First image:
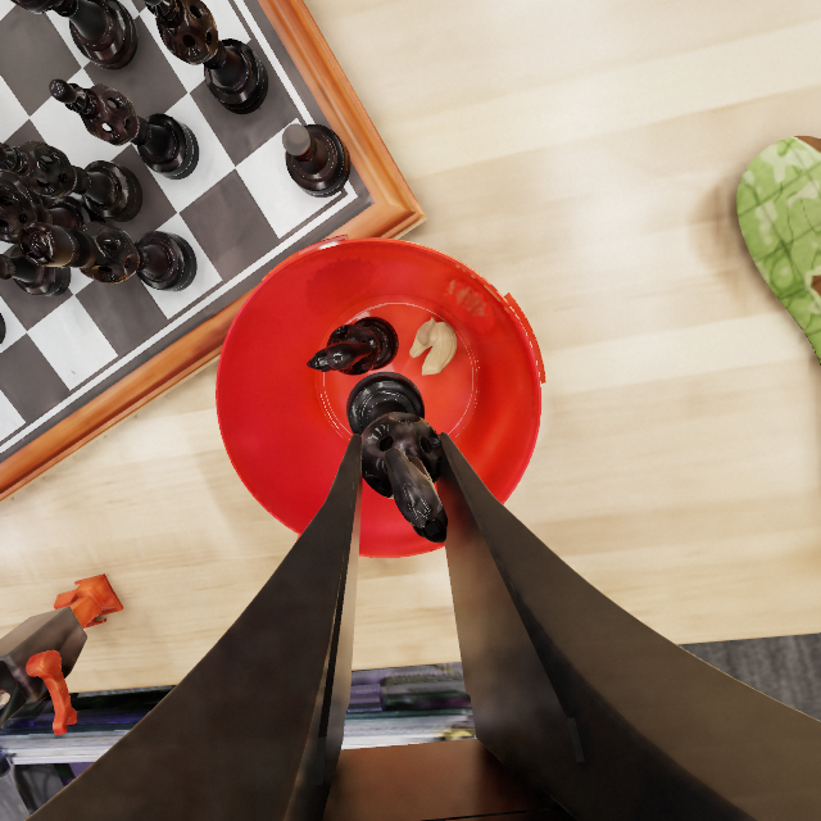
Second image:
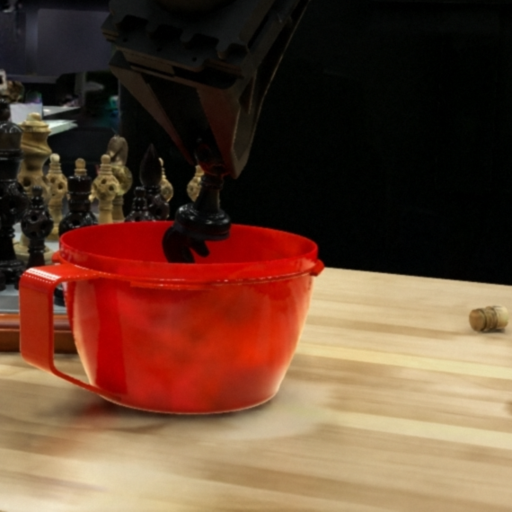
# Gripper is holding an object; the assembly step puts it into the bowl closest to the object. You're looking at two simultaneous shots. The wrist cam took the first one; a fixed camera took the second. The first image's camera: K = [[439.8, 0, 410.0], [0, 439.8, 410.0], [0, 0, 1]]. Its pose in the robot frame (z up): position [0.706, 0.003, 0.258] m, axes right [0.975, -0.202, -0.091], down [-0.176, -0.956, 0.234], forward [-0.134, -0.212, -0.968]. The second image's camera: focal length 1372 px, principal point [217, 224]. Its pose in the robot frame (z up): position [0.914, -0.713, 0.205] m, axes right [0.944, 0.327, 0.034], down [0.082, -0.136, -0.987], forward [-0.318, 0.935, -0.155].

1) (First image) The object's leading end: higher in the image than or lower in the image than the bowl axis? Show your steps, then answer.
Leading end at [385, 409], bowl at [373, 411]
Gap along the axis ≈ 6.2 mm
Pushed straight in, it lands at [387, 405]
Its miss has a component of 5.7 px toward the top of the picture
Scale that way ≈ 2.34 px/mm
Offset = 5.7 / 2.34 = 2.4 mm
=> higher
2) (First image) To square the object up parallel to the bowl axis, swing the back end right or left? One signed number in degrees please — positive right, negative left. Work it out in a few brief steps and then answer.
Leading end at [385, 409]
50 mm back along its center line: [400, 460]
If it were straight, that would be at [360, 448]
The difference has a component of 39.8 px right
At about 3.39 px/mm, that's 39.8 / 3.39 = 11.7 mm
Its back end leans asin(11.7 / 50) = 14° that way, so its leading end points left
=> -14
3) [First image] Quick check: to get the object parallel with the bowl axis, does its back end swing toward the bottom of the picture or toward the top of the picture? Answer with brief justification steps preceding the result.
Leading end at [385, 409]
50 mm back along its center line: [400, 460]
If it were straight, that would be at [360, 448]
The difference has a component of 12.0 px toward the bottom of the picture
At about 3.25 px/mm, that's 12.0 / 3.25 = 3.7 mm
Its back end leans asin(3.7 / 50) = 4° that way, so its leading end points toward the top of the picture
=> up
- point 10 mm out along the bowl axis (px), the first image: [368, 417]
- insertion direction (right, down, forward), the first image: [0.09, -0.23, 0.97]
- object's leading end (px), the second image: [201, 230]
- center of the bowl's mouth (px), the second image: [189, 241]
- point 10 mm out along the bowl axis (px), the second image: [189, 222]
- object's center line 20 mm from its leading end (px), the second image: [208, 195]
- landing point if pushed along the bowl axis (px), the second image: [201, 241]
